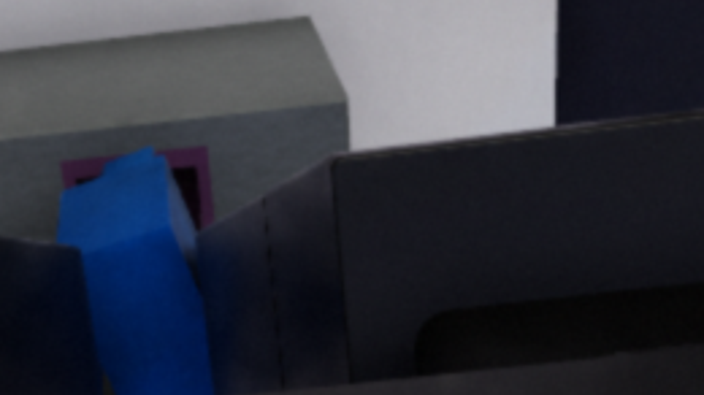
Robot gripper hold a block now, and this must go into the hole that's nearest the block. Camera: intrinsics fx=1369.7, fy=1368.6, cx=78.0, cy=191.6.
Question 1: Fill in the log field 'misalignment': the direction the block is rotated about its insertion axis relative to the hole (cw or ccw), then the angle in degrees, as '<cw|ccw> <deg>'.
ccw 15

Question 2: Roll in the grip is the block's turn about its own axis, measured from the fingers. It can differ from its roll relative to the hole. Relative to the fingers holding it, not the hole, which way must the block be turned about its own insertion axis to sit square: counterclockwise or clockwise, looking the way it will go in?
Clockwise

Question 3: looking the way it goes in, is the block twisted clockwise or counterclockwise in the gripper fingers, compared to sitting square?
counterclockwise

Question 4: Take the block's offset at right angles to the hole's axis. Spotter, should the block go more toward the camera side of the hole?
No

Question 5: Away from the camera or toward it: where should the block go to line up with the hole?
Away from it

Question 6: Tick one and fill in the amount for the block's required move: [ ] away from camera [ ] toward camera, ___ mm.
Away from camera, 6.9 mm
